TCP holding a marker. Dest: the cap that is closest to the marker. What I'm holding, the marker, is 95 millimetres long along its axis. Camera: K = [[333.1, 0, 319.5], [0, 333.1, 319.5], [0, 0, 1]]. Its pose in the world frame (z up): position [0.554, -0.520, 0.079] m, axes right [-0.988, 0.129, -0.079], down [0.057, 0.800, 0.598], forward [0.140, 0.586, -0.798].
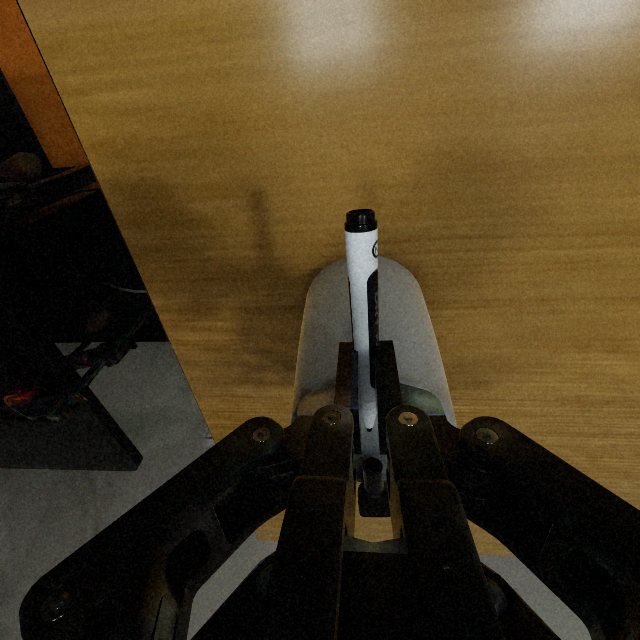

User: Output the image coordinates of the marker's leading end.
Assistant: (369, 432)
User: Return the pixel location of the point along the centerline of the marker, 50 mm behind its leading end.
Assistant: (365, 336)
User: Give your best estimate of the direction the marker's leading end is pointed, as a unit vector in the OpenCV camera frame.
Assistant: [0.10, 0.88, 0.47]
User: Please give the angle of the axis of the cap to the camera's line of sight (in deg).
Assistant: 30°
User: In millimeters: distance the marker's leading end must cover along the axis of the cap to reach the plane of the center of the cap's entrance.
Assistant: 27.3 mm
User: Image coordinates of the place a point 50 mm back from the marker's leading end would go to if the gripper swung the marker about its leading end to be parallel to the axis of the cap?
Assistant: (363, 347)
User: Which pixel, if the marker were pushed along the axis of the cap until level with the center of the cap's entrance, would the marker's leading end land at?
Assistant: (371, 465)
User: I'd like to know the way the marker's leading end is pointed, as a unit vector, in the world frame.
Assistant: [0.02, 0.99, 0.14]
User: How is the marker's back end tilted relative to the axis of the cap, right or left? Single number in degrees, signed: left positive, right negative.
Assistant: -1
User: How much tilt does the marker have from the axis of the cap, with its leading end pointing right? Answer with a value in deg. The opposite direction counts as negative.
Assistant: -1
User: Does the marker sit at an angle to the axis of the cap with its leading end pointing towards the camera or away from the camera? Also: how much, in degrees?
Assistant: Towards, 8°
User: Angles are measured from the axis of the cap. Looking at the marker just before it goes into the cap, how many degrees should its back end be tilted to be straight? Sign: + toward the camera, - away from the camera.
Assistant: +8°
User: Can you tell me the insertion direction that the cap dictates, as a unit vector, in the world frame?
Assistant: [0.00, 1.00, 0.01]
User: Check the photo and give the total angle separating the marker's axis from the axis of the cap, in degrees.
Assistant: 8°
